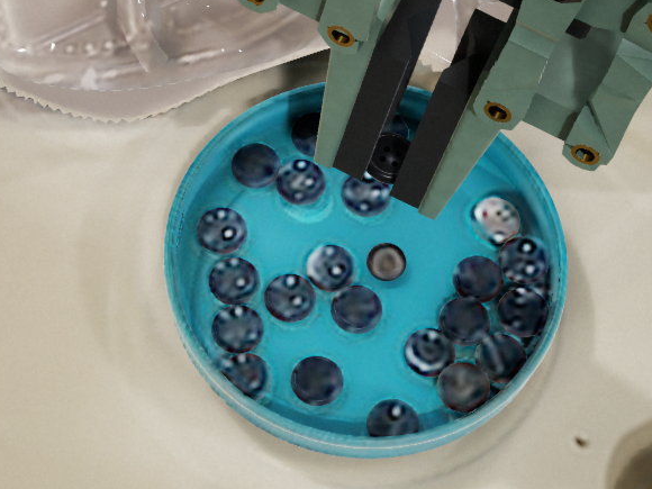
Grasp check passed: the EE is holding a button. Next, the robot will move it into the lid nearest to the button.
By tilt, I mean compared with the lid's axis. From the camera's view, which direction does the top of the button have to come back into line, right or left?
Left

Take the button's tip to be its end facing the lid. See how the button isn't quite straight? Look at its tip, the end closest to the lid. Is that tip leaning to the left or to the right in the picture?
Left

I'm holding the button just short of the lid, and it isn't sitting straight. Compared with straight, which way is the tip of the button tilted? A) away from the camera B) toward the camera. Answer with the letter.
B

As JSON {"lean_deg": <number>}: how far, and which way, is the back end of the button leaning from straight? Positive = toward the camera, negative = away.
{"lean_deg": -4.1}

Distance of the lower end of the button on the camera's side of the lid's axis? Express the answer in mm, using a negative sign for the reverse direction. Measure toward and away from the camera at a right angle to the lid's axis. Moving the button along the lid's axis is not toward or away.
-6.5

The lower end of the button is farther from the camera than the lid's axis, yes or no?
yes
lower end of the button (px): [388, 162]
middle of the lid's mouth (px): [367, 251]
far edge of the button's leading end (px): [392, 139]
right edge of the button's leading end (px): [415, 169]
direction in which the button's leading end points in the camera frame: [-0.18, 0.48, 0.86]
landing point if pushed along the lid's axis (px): [375, 229]
